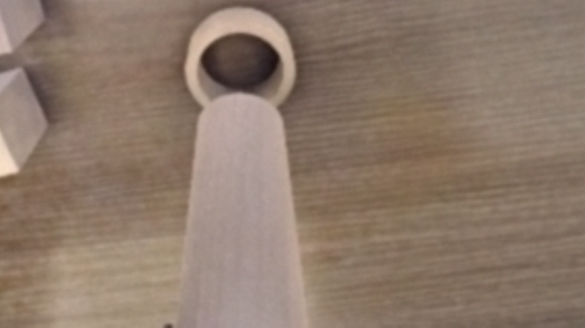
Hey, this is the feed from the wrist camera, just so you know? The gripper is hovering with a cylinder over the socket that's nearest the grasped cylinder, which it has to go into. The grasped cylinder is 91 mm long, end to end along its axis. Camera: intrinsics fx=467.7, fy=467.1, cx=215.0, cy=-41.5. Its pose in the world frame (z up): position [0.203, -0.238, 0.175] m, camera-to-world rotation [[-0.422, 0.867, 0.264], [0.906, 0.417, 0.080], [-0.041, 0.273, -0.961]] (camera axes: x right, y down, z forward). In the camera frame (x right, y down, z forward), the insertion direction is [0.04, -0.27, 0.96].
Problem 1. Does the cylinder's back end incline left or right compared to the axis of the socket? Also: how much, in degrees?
left, 1°
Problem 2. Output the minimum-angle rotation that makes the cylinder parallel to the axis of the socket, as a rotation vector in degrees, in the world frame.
[3, -7, 0]
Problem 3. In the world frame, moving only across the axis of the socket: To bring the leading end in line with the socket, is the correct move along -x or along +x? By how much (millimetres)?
-x, 12.2 mm
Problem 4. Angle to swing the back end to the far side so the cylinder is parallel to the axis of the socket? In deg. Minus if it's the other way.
-8
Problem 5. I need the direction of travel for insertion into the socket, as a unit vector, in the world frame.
[0.00, 0.00, -1.00]
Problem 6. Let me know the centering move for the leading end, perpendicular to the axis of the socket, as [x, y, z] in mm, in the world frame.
[-12.2, -5.9, 0.0]
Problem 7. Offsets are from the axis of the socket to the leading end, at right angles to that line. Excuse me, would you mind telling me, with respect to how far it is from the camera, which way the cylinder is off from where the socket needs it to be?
Too far from the camera
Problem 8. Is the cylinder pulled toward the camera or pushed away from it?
pushed
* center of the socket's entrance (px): (240, 72)
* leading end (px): (240, 127)
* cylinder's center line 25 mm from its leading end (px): (240, 186)
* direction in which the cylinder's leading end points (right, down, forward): [0.05, -0.40, 0.92]
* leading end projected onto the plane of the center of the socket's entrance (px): (240, 103)
